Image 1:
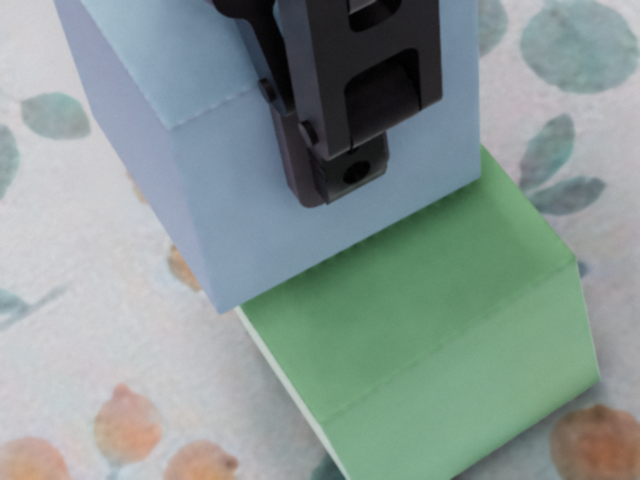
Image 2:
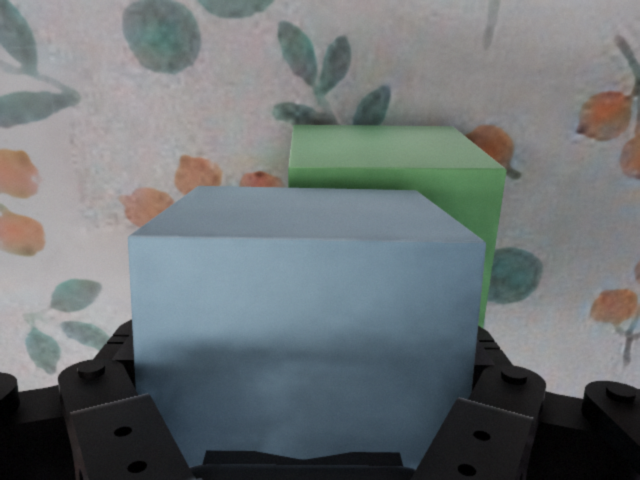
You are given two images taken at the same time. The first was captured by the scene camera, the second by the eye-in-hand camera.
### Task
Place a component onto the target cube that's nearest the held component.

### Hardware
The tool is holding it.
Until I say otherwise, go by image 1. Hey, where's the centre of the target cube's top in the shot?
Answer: (368, 232)
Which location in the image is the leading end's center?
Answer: (281, 146)
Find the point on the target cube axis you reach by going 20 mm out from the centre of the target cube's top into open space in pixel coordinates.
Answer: (351, 189)
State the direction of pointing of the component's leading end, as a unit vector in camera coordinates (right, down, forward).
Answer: [0.10, 0.56, 0.82]
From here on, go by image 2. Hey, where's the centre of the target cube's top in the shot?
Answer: (390, 268)
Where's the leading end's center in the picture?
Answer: (305, 293)
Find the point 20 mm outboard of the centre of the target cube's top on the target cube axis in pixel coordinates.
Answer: (400, 295)
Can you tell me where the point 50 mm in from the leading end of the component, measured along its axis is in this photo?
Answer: (304, 361)
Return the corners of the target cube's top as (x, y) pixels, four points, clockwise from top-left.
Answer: (286, 165), (508, 168), (480, 357), (287, 356)
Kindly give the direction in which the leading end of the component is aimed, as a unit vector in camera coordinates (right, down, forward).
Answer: [-0.02, -0.24, 0.97]
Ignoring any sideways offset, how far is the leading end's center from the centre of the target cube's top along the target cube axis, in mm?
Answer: 8 mm
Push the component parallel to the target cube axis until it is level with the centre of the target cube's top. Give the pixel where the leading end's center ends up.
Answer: (305, 282)
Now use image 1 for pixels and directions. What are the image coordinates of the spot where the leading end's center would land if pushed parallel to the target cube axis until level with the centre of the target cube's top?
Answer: (289, 163)
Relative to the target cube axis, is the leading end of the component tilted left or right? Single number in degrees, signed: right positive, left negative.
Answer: -8
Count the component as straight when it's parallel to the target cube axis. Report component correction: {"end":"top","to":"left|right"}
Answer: {"end":"top","to":"left"}
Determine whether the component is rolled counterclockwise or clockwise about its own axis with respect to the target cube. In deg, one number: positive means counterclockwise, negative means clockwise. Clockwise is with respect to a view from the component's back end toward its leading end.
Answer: -1
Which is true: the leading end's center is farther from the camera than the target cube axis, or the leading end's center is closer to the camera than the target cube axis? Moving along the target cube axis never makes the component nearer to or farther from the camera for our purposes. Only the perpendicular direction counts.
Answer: farther
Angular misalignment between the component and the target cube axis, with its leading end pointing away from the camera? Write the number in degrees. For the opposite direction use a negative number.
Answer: -2
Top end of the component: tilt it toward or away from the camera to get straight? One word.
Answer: toward
